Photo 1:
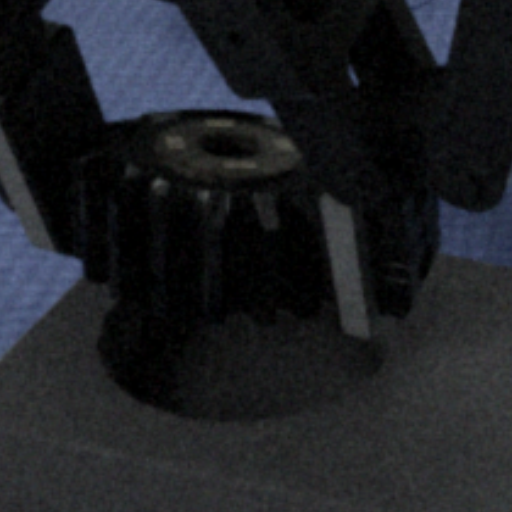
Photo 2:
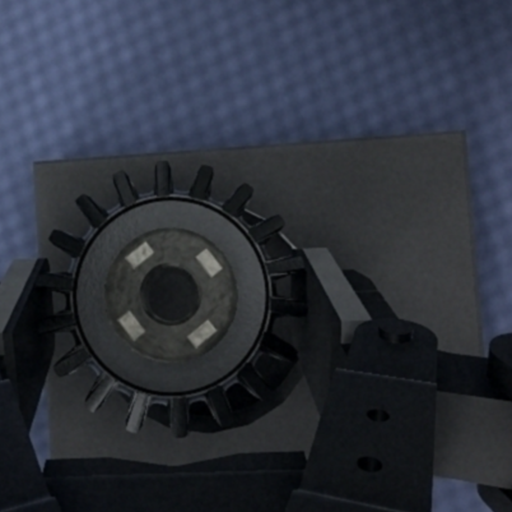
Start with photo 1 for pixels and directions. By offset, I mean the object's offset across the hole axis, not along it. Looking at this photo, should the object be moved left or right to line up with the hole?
It should be moved right.
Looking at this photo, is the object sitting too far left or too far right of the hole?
It's sitting too far left.
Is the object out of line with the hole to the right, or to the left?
left
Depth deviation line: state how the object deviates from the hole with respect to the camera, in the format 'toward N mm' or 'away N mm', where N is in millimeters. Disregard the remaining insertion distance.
away 7.9 mm
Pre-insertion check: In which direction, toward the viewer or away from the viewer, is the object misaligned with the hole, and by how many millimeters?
Away from the viewer, 7.9 mm
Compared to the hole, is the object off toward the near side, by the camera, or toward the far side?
Toward the far side, 7.9 mm.
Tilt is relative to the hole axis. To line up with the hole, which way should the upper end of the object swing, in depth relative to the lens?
Toward the lens
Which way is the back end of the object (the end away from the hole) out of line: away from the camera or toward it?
Away from the camera
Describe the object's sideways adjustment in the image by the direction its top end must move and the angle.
Left, 7°
